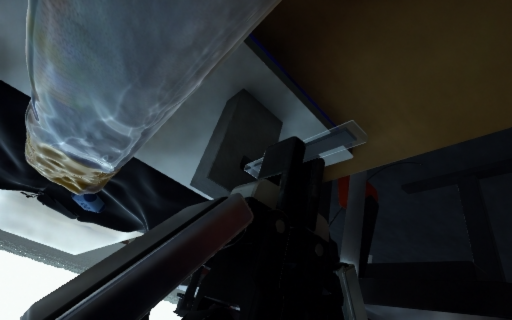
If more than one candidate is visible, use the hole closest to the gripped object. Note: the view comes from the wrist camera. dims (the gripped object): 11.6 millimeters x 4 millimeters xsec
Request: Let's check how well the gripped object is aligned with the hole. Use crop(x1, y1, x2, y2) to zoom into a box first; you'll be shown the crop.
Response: crop(210, 130, 310, 230)
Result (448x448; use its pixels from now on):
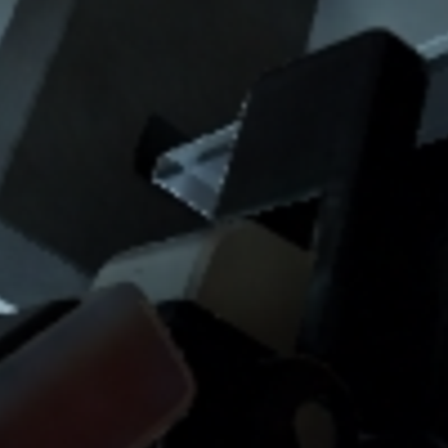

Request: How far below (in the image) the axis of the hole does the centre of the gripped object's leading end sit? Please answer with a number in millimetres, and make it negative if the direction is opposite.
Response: 1.9

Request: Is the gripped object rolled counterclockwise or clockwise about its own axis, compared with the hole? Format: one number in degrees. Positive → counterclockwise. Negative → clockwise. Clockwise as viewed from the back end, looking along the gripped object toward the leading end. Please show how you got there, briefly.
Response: Across its leading end, its midline runs from (152,167) to (217,210)
Matched to the hole, that would run from (152,166) to (217,211)
So it's rolled about 1° counterclockwise
Answer: 1

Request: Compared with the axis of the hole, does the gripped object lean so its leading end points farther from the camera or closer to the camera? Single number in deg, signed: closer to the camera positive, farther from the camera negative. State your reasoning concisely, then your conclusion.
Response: Leading end at (185,189)
30 mm back along its center line: (353,125)
If it were straight, that would be at (355,124)
The difference has a component of 2.1 px closer to the camera
At about 5.47 px/mm, that's 2.1 / 5.47 = 0.4 mm
Its back end leans asin(0.4 / 30) = 1° that way, so its leading end points farther from the camera
Answer: -1

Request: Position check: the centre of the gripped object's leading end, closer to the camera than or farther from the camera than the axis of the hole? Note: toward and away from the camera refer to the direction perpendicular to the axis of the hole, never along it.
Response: Closer

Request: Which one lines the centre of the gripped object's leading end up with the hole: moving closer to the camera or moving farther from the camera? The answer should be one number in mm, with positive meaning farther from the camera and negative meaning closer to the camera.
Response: 2.4

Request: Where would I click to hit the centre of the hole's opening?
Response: (188,172)

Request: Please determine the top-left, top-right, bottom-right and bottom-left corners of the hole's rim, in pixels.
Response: (150,109), (242,176), (226,235), (129,169)

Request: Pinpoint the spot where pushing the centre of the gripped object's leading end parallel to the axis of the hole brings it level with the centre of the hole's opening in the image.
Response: (181,191)
